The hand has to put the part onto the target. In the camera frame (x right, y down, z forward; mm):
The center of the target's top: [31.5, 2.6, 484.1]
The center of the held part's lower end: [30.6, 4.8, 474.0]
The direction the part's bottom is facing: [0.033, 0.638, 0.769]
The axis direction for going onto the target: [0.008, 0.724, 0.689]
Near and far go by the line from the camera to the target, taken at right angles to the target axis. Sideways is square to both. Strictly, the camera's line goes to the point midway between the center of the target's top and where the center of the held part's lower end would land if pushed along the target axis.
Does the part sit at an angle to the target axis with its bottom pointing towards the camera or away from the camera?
Away

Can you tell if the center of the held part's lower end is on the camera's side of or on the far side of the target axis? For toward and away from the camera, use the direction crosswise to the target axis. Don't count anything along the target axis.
Camera's side

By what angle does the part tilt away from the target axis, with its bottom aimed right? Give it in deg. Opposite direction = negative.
1
